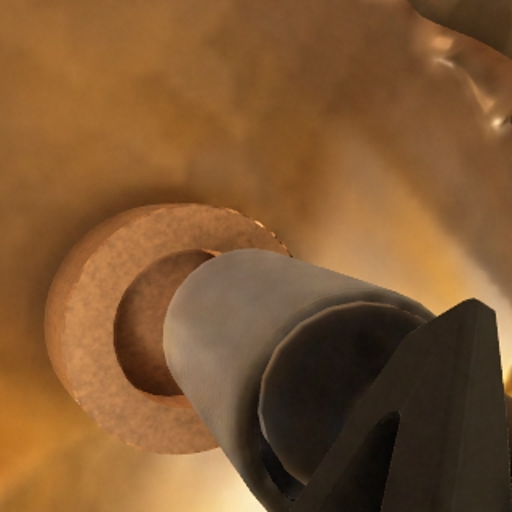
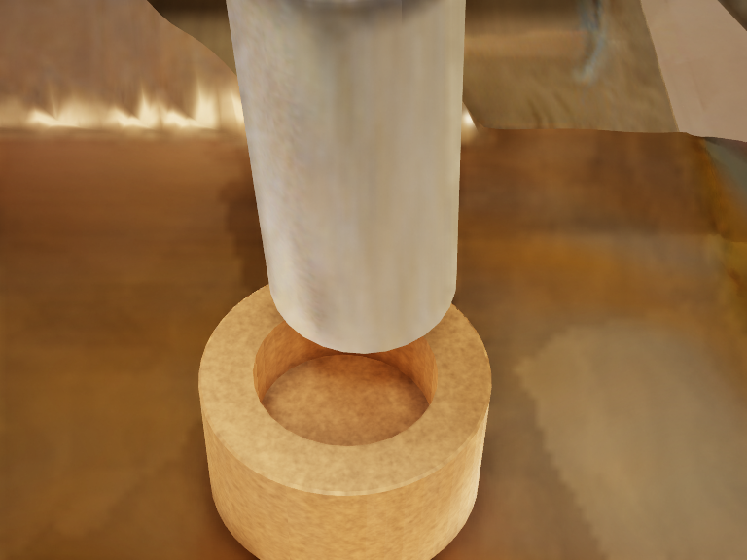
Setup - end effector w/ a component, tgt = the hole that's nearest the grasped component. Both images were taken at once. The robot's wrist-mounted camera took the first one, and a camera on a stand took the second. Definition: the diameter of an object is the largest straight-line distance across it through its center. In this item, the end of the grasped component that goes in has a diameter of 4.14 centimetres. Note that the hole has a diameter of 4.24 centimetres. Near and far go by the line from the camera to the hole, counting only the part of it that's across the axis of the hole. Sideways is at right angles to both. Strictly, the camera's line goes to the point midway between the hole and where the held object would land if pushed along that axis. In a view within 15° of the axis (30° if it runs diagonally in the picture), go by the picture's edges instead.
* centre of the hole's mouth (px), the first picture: (193, 328)
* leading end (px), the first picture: (245, 329)
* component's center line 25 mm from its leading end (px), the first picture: (268, 347)
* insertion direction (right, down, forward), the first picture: [-0.49, 0.07, 0.87]
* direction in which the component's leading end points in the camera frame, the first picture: [-0.41, 0.02, 0.91]
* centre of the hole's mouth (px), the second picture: (345, 371)
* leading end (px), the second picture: (362, 277)
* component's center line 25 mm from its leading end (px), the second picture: (361, 202)
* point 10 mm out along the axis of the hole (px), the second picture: (345, 342)
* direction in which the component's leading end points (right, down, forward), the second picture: [0.00, 0.61, 0.79]
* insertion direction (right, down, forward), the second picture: [-0.02, 0.69, 0.73]
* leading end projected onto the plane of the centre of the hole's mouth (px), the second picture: (361, 350)
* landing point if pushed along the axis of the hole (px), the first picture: (219, 320)

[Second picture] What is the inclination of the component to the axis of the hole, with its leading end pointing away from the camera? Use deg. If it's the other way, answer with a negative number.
6

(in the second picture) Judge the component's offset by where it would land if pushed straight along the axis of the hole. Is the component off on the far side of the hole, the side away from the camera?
Yes

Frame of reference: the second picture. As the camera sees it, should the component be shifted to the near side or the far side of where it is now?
the near side

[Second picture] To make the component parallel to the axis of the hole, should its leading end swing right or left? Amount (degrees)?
1° left

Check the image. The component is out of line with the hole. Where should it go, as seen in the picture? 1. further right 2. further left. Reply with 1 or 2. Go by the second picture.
2

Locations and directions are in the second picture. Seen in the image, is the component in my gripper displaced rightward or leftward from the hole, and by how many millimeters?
Rightward, 3.6 mm
